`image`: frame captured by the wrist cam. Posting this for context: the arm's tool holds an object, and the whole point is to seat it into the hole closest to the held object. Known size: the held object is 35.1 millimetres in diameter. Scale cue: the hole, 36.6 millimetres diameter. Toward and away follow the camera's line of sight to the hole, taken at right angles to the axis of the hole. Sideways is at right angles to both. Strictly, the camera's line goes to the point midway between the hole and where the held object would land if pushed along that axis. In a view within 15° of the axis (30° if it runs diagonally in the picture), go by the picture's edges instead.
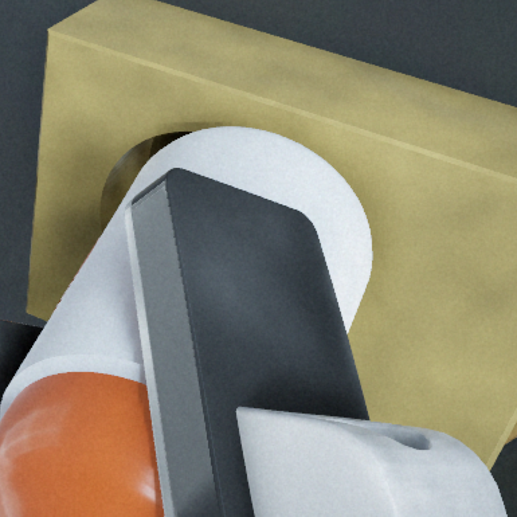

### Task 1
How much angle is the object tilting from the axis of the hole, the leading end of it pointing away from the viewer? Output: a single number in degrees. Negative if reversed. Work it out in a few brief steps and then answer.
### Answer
If it were straight, the object would be seen about 35° from end-on
It's seen about 37° from end-on
Its rear end leans 37 - 35 = 2° away from the viewer, so its leading end points toward the viewer
=> -2

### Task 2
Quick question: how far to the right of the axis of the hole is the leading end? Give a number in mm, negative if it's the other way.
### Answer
4.9

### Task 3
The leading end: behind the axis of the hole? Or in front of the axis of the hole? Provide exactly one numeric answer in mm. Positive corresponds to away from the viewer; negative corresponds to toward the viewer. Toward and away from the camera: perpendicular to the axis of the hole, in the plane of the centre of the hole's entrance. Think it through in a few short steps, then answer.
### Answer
Leading end at (250, 230), hole at (203, 239)
Gap along the axis ≈ 7.3 mm
Pushed straight in, it lands at (265, 207)
Its miss has a component of 61.7 px toward the viewer
Scale that way ≈ 5.37 px/mm
Offset = 61.7 / 5.37 = 11.5 mm
=> -11.5

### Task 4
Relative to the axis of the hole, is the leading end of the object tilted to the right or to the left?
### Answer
left
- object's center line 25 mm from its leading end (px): (194, 343)
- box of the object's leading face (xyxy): [137, 121, 372, 325]
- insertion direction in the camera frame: [0.40, -0.47, 0.79]
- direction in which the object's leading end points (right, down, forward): [0.35, -0.54, 0.76]
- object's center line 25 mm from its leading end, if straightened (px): (183, 329)
